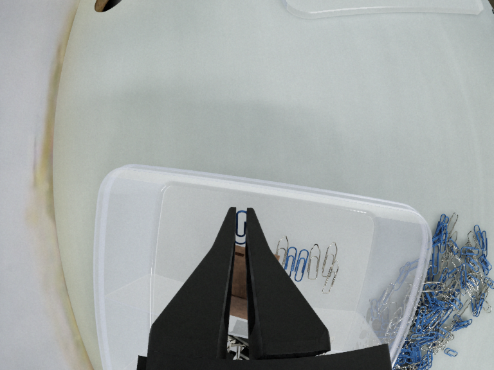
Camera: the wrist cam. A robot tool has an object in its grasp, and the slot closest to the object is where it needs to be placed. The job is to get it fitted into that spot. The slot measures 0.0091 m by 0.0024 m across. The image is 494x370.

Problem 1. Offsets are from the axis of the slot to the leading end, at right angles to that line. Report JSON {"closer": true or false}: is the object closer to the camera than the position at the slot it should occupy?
{"closer": true}
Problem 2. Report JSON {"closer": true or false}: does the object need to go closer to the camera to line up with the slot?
{"closer": false}
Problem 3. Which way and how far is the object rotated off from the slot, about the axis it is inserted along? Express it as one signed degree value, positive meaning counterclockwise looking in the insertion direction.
+14°
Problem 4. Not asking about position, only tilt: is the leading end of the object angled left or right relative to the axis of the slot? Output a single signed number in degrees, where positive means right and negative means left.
0
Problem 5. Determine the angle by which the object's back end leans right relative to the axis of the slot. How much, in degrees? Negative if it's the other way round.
0
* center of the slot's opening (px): [237, 253]
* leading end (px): [240, 244]
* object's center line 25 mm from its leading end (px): [241, 214]
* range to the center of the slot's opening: 15.7 cm
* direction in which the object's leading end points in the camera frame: [-0.04, 0.78, 0.63]
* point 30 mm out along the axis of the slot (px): [238, 219]
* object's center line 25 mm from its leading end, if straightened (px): [241, 212]
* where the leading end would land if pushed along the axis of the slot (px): [239, 258]
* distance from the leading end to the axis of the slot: 4.2 mm
